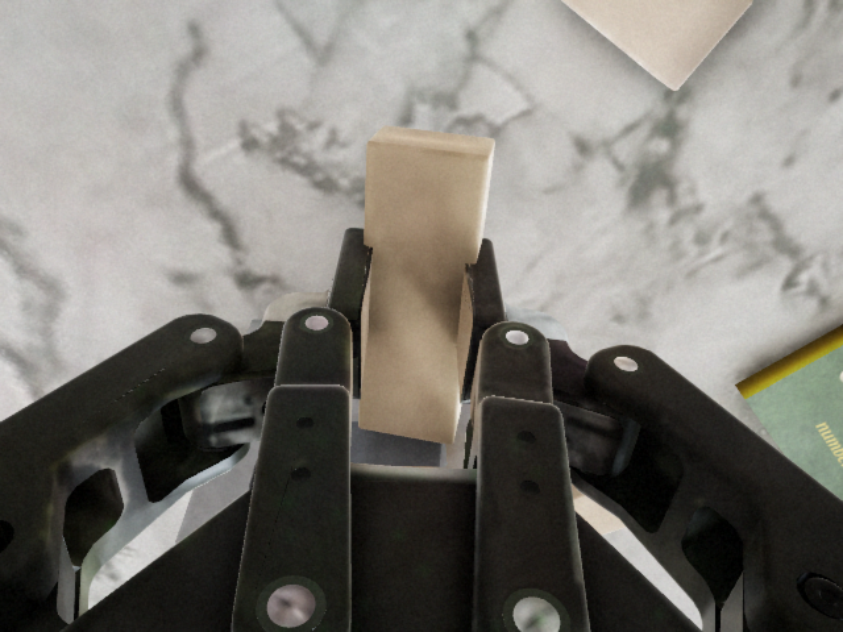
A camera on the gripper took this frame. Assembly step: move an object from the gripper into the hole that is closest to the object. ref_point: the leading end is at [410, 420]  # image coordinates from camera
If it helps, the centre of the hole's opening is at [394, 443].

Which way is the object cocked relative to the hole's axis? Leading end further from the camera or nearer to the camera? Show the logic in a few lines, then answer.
Leading end at [410, 420]
50 mm back along its center line: [424, 249]
If it were straight, that would be at [422, 252]
The difference has a component of 3.2 px further from the camera
At about 1.99 px/mm, that's 3.2 / 1.99 = 1.6 mm
Its tail end leans asin(1.6 / 50) = 2° that way, so its leading end points nearer to the camera
Answer: Nearer
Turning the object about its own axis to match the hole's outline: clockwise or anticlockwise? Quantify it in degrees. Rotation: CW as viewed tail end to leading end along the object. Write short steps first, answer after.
Across its leading end, its midline runs from [364, 412] to [456, 428]
Matched to the hole, that would run from [363, 418] to [457, 422]
So it's rolled about 13° clockwise
Answer: Anticlockwise, 13°
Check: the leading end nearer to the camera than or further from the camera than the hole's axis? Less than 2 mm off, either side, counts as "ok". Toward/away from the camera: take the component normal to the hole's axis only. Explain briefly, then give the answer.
Leading end at [410, 420], hole at [394, 443]
Gap along the axis ≈ 0.4 mm
Pushed straight in, it lands at [410, 421]
Its miss has a component of 22.6 px further from the camera
Scale that way ≈ 2.62 px/mm
Offset = 22.6 / 2.62 = 8.6 mm
Answer: Further
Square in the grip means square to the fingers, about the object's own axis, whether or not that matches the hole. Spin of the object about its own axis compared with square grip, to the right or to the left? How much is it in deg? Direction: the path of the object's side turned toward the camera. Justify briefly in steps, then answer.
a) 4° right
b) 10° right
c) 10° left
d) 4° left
Across its leading end, its midline runs from [364, 412] to [456, 428]
Square in the fingers, that would run from [363, 417] to [457, 423]
So it's rolled about 10° to the left
Answer: c
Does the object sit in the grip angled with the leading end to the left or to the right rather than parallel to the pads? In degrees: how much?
Right, 1°
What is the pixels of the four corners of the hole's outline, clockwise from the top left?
[344, 421], [443, 424], [447, 467], [340, 464]
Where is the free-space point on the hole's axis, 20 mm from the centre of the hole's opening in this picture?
[397, 381]
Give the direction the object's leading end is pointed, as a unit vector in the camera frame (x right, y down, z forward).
[-0.07, 0.86, 0.51]
